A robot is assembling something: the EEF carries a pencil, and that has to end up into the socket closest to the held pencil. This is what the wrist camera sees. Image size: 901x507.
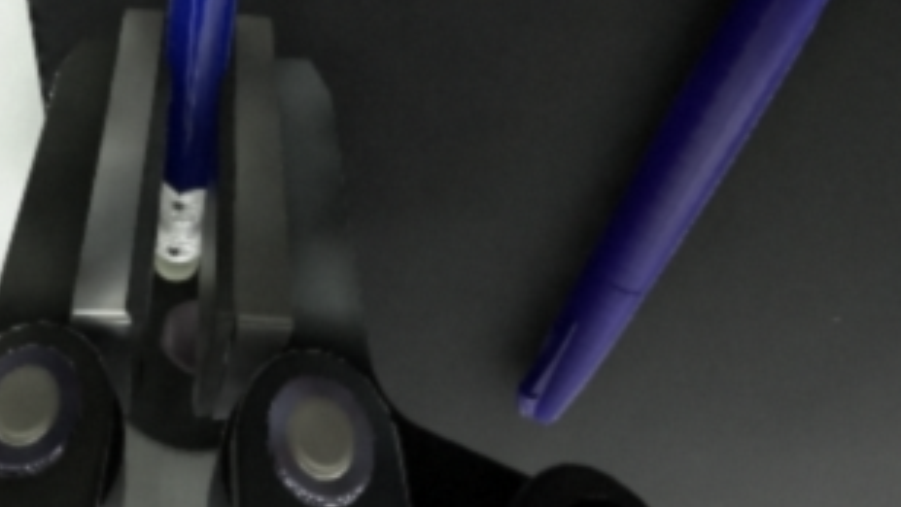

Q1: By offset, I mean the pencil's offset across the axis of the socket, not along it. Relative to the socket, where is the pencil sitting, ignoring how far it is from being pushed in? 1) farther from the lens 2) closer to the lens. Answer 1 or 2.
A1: 1

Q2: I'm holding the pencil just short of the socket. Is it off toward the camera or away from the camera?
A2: It's off away from the camera.

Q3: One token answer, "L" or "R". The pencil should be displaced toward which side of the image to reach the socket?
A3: R

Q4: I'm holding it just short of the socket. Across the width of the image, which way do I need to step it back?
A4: To the right.

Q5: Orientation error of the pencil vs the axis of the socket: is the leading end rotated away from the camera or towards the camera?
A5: towards
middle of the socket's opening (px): (197, 334)
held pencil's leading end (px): (175, 269)
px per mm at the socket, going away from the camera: 7.7
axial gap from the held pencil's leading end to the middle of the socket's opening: 9 mm
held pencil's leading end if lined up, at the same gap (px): (200, 296)
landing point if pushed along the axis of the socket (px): (172, 307)
